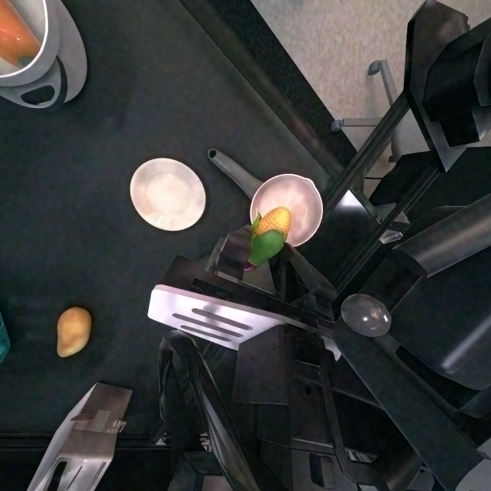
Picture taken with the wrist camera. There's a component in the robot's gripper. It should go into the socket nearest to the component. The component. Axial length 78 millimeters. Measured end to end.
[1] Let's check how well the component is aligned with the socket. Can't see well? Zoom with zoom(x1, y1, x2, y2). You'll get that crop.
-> zoom(200, 200, 330, 330)
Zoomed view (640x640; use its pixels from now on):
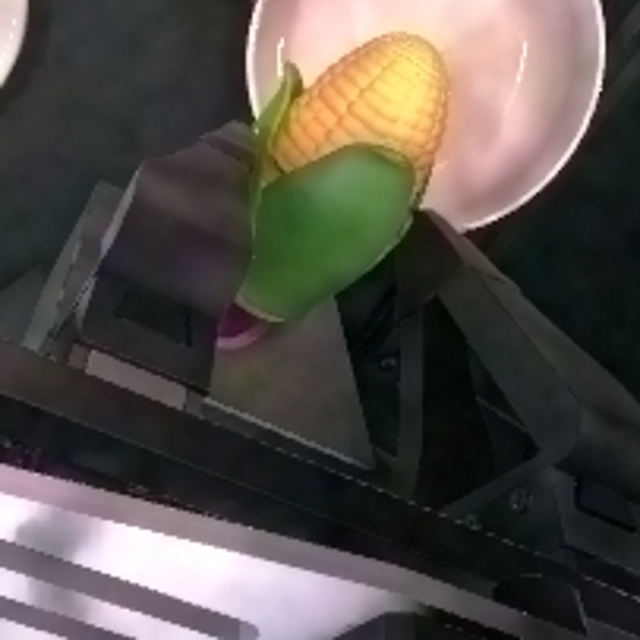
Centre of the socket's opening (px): (190, 279)
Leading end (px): (256, 292)
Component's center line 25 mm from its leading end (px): (304, 221)
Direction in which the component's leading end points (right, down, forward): [-0.47, 0.76, 0.44]
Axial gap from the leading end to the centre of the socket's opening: 9.0 mm
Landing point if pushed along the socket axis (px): (240, 317)
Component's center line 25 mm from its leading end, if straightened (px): (305, 220)
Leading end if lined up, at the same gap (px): (206, 254)
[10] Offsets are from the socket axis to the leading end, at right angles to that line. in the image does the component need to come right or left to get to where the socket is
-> left
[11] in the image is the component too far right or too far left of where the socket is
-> too far right
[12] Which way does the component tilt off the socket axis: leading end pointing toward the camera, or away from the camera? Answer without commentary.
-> Away
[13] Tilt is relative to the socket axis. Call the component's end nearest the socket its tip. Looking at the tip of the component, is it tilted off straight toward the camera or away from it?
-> Away
